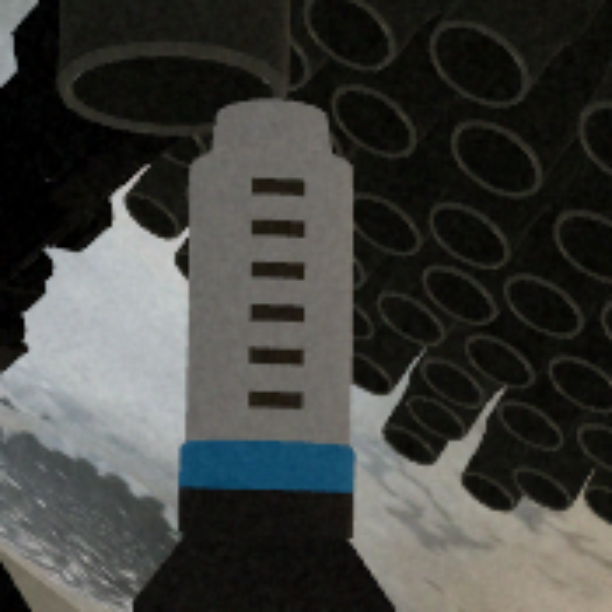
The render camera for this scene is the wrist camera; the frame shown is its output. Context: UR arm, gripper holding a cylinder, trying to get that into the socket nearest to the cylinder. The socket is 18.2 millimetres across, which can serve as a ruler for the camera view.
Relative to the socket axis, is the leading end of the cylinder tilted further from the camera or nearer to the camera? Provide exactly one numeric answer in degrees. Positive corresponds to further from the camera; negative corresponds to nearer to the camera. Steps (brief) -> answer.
If it were straight, the cylinder would be seen about 68° from end-on
It's seen about 71° from end-on
Its back end leans 71 - 68 = 3° further from the camera, so its leading end points nearer to the camera
So: -3

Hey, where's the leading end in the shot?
(272, 117)

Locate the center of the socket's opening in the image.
(172, 97)

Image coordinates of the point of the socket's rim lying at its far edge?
(175, 133)

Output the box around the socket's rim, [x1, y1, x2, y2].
[70, 55, 272, 132]

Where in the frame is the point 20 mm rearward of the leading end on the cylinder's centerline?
(270, 331)

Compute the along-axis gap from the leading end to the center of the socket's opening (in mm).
1.8 mm

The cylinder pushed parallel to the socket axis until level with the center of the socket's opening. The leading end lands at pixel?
(272, 99)

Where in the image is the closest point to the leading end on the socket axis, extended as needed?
(171, 115)
